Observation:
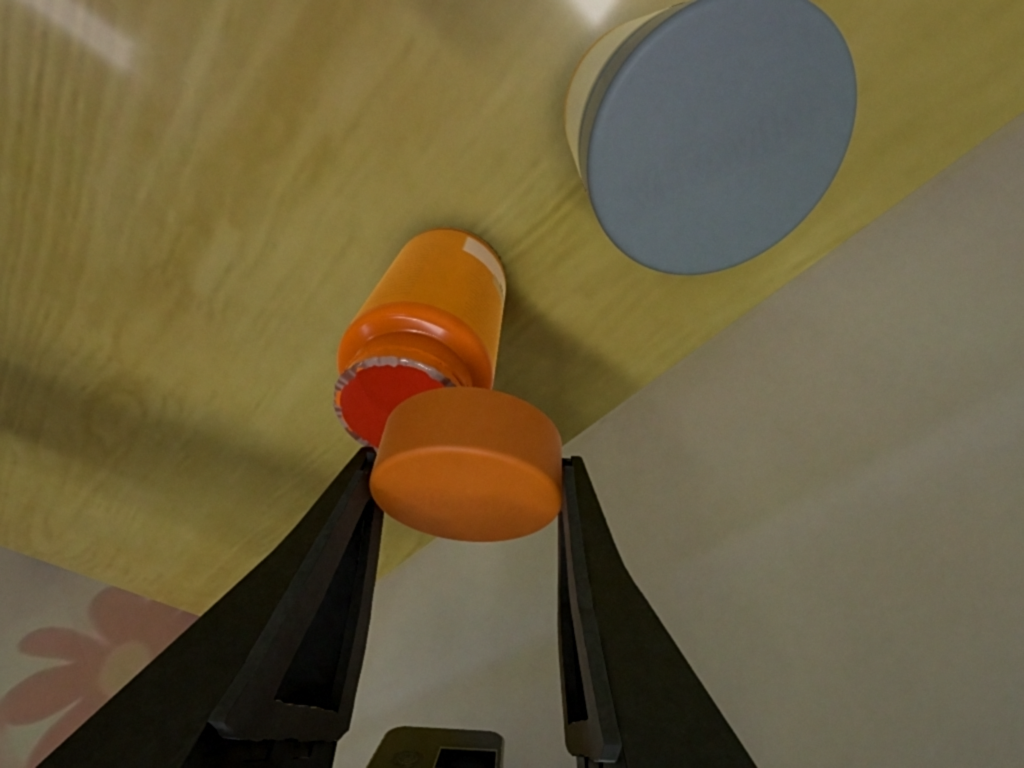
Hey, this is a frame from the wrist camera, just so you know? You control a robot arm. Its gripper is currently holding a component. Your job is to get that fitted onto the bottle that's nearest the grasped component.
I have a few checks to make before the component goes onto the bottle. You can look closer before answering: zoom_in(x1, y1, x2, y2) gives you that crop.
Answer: zoom_in(220, 210, 660, 650)
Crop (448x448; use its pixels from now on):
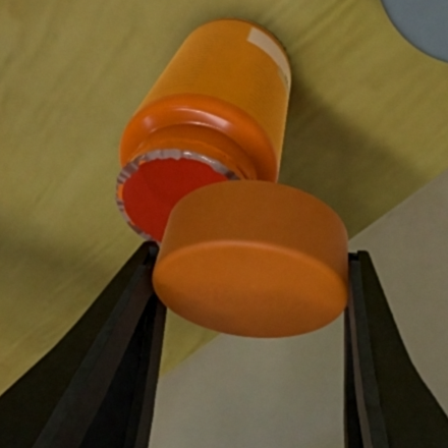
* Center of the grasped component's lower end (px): [258, 238]
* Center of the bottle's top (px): [183, 208]
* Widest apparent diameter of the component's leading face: 180 px
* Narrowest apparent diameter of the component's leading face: 103 px
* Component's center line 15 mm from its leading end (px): [251, 286]
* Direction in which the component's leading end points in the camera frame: [0.06, -0.73, 0.68]
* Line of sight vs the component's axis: 56 degrees
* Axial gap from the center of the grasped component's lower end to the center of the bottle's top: 7.6 mm
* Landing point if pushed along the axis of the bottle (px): [261, 220]
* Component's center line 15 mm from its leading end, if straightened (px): [251, 280]
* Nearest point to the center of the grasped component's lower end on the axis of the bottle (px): [177, 225]
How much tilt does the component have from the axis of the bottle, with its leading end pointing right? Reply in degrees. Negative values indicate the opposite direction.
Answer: -2
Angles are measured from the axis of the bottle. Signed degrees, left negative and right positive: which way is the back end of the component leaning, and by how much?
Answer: +2°
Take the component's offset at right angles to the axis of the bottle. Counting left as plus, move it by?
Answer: 22.7 mm
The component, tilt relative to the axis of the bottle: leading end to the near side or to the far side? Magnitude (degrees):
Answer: Near side, 10 degrees
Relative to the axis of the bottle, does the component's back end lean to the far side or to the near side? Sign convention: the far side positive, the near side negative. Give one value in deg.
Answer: 10
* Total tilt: 11 degrees
